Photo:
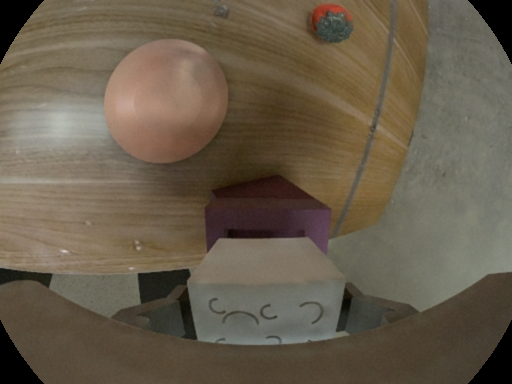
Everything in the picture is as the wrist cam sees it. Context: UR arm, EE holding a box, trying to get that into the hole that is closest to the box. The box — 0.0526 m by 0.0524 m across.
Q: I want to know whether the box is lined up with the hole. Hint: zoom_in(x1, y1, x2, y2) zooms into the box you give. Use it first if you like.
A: zoom_in(160, 154, 390, 384)
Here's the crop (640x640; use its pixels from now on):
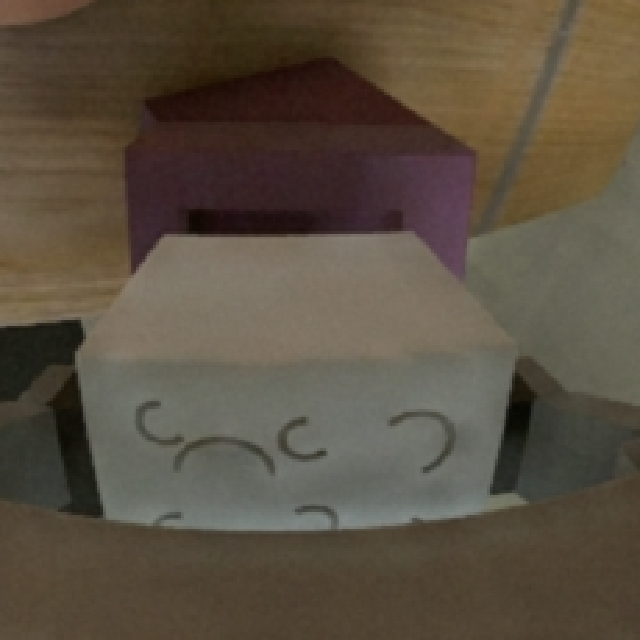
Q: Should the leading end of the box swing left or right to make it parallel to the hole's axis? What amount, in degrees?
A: 0°
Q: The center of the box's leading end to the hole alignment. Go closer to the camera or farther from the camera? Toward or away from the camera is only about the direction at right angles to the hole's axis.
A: Farther
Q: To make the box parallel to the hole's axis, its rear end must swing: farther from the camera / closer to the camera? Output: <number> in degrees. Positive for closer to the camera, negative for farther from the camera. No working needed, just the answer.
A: -6
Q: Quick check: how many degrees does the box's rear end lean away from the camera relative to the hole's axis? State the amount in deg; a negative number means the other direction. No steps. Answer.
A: -6
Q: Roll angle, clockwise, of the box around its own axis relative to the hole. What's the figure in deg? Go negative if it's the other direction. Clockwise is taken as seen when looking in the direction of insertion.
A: -1
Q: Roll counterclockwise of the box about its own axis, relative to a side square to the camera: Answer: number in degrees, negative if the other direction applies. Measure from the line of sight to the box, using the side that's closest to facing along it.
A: -2
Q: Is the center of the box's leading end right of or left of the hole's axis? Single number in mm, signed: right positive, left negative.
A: -0.4
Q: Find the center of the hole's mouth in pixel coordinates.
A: (289, 310)
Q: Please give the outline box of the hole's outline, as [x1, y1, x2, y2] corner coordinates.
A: [178, 208, 403, 391]
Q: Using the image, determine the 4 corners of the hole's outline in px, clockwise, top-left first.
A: (178, 208), (403, 209), (384, 391), (187, 390)
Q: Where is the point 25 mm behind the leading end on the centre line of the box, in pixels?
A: (292, 411)
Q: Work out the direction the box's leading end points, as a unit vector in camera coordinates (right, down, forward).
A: [0.02, -0.04, 1.00]
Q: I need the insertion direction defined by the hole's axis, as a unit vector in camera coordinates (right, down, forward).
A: [0.01, -0.14, 0.99]
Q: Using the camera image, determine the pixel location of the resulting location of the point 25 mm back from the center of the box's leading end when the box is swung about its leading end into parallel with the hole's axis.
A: (292, 421)
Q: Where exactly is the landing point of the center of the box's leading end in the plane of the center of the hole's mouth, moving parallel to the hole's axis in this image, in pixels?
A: (286, 296)
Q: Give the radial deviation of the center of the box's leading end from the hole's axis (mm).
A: 4.2
